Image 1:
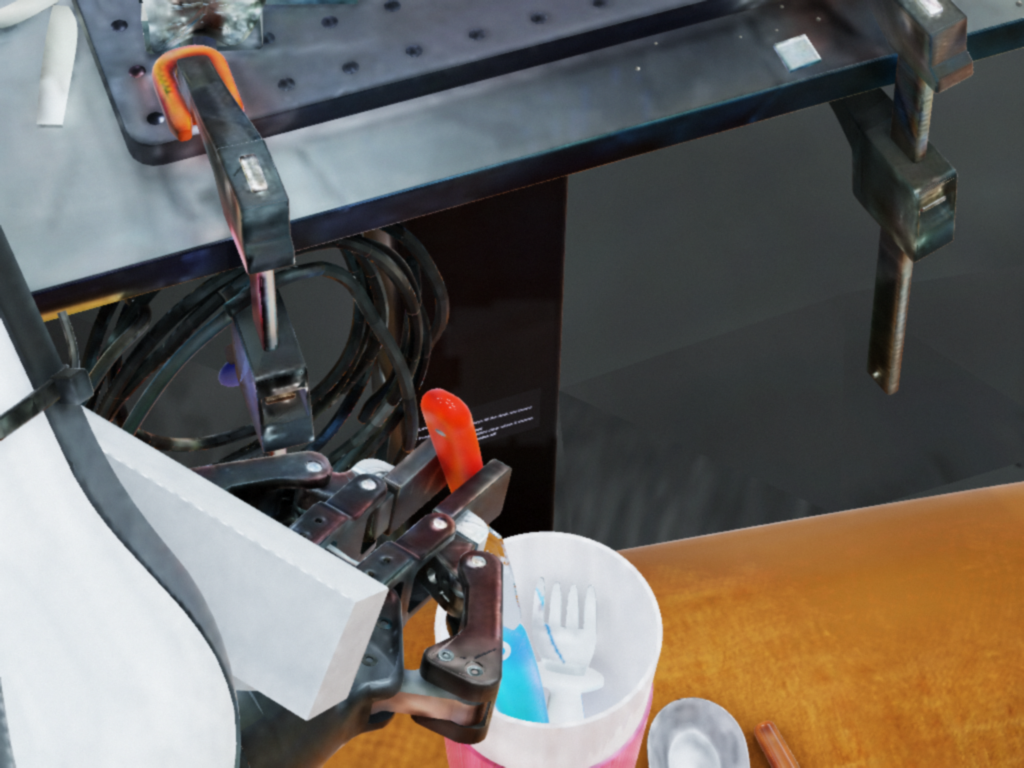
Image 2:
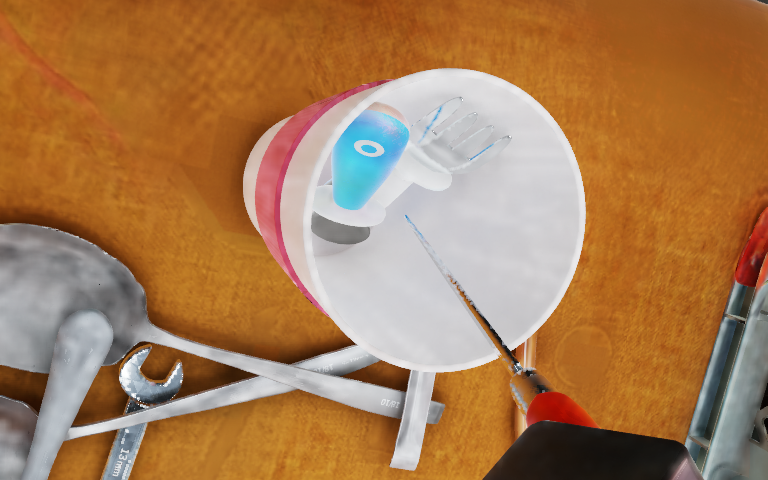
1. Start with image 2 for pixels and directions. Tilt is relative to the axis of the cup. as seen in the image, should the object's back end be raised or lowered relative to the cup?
it should be raised.
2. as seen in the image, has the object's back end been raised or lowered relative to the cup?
it's been lowered.
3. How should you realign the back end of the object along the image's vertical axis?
Tilt it up
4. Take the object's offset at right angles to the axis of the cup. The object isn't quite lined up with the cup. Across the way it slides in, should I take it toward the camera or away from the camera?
away
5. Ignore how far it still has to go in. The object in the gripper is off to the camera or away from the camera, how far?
To the camera, 16.2 mm.
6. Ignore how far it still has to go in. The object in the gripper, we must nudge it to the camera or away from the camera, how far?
Away from the camera, 16.2 mm.
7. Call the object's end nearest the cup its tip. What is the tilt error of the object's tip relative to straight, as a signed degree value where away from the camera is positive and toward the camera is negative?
+8°
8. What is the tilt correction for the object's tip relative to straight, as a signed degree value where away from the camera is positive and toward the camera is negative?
-8°
